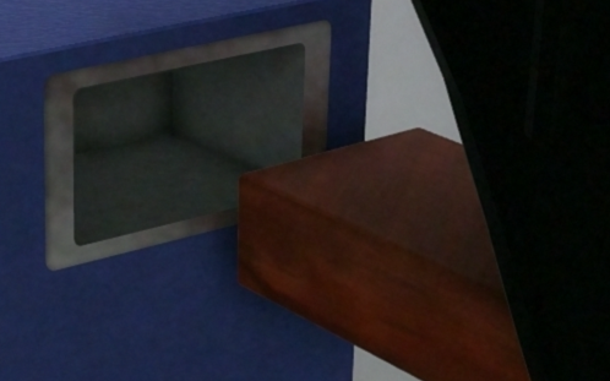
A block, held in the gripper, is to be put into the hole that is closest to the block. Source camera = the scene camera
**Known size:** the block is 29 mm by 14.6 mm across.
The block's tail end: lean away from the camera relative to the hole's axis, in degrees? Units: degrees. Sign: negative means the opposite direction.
0.3
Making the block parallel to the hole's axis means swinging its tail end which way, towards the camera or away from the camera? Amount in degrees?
0.3° towards
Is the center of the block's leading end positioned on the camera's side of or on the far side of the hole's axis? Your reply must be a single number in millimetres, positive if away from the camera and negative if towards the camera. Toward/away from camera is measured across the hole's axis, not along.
19.4
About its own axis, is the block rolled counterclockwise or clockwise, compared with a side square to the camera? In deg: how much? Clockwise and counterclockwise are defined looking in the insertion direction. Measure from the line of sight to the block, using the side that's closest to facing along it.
31.4° counterclockwise
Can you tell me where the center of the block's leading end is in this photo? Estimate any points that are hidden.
(328, 203)
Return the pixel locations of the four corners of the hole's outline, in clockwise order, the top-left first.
(72, 89), (305, 41), (300, 191), (73, 247)
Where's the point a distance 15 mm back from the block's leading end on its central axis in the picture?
(409, 240)
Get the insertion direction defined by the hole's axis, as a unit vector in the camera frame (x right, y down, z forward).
[-0.53, -0.33, 0.78]
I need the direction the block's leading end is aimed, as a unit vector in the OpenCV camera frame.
[-0.53, -0.33, 0.78]
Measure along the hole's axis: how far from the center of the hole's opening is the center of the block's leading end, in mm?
5.7 mm
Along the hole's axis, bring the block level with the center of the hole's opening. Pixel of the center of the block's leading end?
(299, 190)
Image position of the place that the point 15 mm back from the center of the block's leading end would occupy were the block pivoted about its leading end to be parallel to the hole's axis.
(408, 240)
